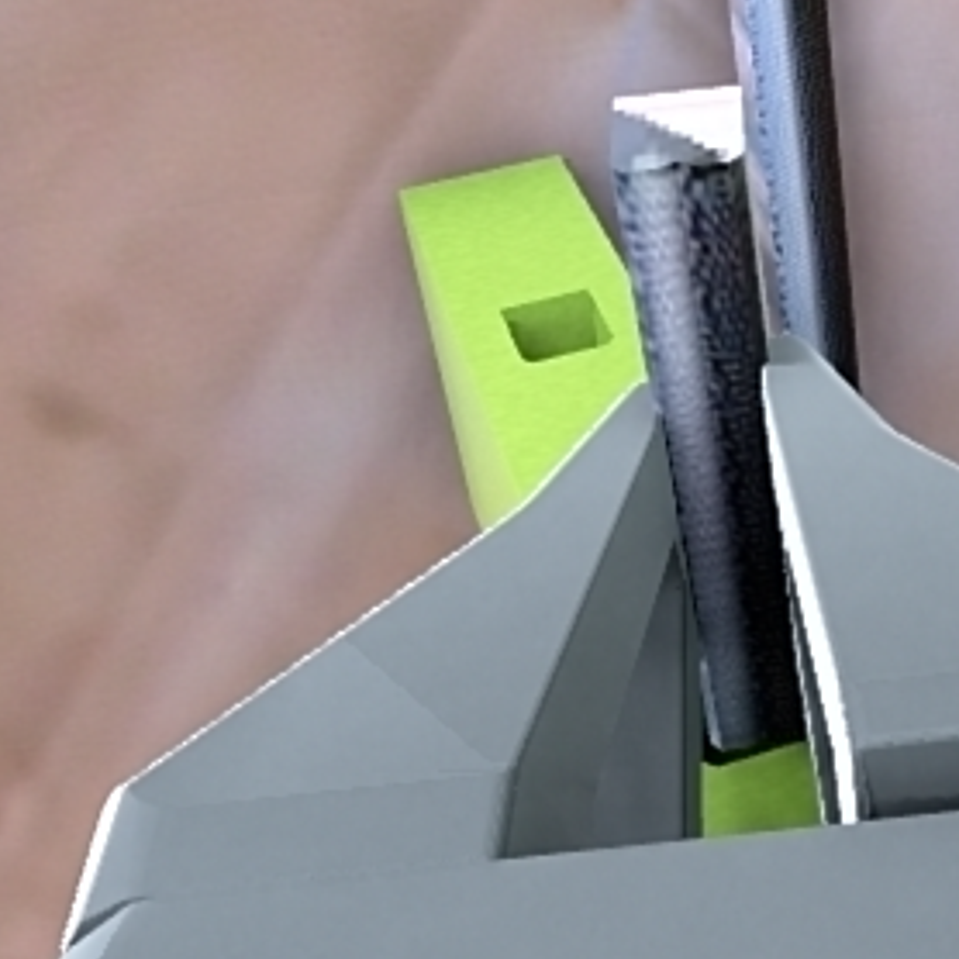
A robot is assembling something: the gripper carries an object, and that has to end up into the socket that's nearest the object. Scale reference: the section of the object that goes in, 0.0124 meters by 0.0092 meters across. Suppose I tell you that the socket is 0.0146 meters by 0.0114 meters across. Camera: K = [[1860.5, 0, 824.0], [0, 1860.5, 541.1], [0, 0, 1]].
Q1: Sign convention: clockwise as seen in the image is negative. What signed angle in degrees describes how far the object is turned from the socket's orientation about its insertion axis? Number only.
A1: -16
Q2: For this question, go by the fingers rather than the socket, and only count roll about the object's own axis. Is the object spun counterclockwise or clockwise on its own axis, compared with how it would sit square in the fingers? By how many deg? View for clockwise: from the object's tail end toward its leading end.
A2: 0°
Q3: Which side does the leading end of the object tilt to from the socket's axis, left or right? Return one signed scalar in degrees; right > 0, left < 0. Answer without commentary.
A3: 1
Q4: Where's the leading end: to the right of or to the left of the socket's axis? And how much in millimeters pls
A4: right, 1.8 mm
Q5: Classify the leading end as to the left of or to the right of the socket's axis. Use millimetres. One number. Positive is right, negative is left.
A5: 1.8
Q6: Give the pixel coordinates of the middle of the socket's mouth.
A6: (741, 702)
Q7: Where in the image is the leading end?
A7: (761, 700)
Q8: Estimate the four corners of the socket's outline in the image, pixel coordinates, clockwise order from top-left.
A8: (660, 671), (775, 638), (826, 734), (704, 771)
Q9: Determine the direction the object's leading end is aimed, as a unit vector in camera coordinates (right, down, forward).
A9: [0.08, 0.78, 0.62]
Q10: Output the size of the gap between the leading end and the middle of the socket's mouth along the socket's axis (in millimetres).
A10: 1.2 mm
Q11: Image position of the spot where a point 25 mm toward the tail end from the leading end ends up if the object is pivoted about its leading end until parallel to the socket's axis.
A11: (731, 474)
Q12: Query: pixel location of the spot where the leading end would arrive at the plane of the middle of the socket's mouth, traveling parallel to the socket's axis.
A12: (762, 710)
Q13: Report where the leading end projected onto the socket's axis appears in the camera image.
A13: (740, 692)
